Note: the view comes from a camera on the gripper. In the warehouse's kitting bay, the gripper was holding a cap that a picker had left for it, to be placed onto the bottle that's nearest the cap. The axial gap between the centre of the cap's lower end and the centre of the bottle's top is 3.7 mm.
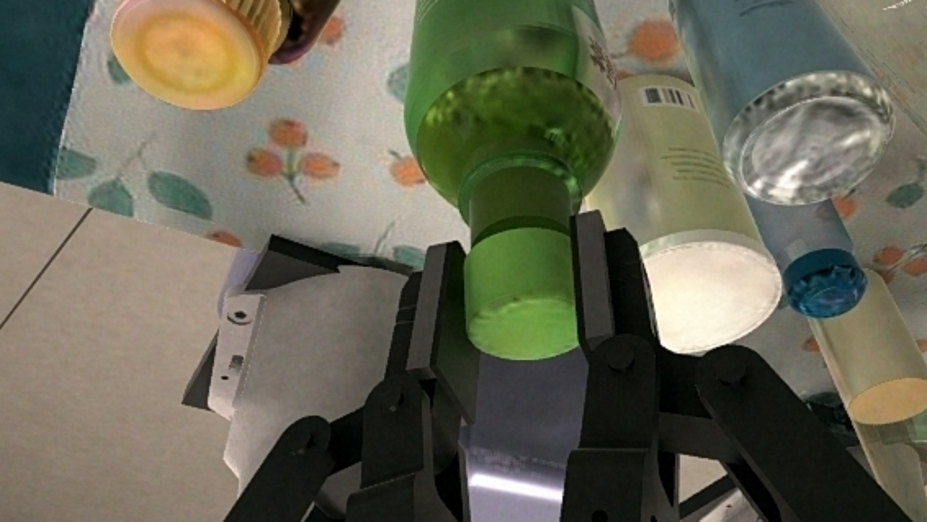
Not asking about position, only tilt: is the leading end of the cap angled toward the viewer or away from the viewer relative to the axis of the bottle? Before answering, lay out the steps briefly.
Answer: If it were straight, the cap would be seen about 50° from end-on
It's seen about 56° from end-on
Its rear end leans 56 - 50 = 6° away from the viewer, so its leading end points toward the viewer
Final answer: Toward
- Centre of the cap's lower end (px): (525, 264)
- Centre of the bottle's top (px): (524, 253)
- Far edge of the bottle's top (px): (527, 287)
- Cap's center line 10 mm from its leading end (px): (528, 300)
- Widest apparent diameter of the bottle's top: 107 px
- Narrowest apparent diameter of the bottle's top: 71 px
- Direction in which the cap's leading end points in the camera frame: [-0.05, -0.75, 0.66]
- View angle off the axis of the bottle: 49°
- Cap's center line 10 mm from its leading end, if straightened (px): (527, 298)
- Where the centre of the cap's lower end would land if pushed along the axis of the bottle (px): (524, 252)
